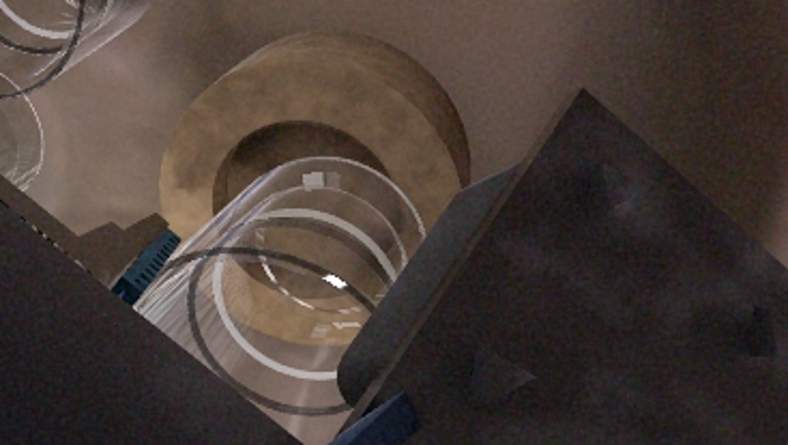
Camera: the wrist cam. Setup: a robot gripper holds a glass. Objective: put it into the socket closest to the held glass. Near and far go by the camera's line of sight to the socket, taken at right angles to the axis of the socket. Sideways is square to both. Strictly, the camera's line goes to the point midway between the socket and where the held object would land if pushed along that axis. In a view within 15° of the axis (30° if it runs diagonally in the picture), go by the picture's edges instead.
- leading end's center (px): [330, 245]
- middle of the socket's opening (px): [303, 214]
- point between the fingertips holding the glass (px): [264, 354]
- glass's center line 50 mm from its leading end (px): [274, 360]
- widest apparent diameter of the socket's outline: 195 px
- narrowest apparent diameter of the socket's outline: 172 px
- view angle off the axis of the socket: 27°
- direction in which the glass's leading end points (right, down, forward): [0.27, -0.41, 0.87]
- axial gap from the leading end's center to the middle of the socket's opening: 16.3 mm
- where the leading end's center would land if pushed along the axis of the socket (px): [343, 218]
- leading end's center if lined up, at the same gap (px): [288, 240]
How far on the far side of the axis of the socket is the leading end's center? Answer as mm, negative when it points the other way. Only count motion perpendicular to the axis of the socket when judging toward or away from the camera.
-4.3
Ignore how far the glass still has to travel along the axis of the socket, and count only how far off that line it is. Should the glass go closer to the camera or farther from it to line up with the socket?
Farther
